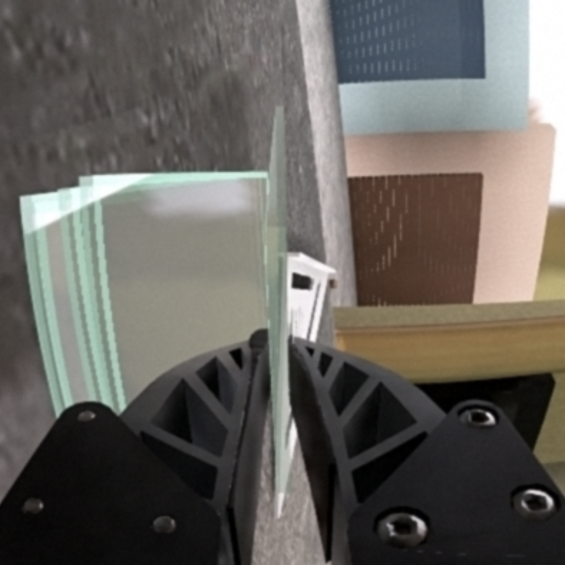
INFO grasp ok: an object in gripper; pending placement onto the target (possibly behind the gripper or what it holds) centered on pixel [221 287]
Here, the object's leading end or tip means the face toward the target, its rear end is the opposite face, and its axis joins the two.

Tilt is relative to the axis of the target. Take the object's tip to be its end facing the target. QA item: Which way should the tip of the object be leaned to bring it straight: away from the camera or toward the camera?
The tip should be leaned 13° away from the camera.
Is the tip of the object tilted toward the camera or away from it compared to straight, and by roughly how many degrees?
Toward the camera, 13°
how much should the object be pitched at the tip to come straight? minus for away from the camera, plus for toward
-13°
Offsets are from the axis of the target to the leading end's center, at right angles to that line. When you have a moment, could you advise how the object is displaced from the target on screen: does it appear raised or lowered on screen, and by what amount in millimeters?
Raised, 13.1 mm
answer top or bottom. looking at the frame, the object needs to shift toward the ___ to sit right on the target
bottom
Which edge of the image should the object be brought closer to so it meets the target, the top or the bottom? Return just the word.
bottom
